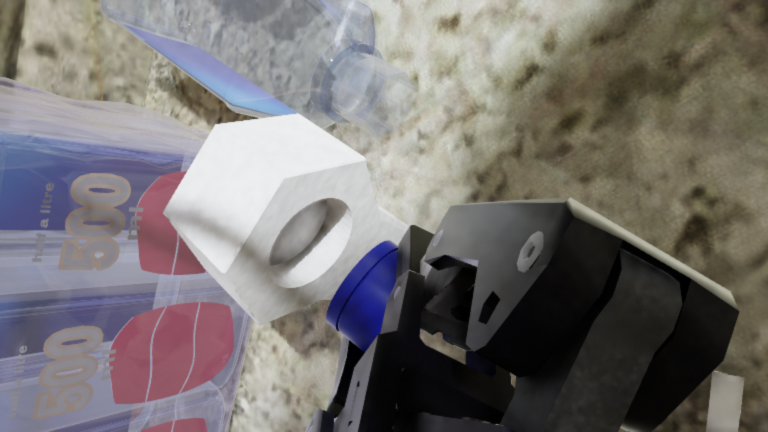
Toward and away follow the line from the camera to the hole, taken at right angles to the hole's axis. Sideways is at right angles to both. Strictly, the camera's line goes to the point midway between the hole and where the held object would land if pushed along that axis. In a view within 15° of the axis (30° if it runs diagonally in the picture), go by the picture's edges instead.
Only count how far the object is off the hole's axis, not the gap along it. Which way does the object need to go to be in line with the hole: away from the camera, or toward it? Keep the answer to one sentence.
It needs to go toward the camera.
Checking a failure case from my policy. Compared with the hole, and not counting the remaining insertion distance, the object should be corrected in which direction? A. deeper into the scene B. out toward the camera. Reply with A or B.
B
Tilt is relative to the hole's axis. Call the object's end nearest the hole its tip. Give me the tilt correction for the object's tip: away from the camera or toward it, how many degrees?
Away from the camera, 14°
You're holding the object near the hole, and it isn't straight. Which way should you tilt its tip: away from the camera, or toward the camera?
away
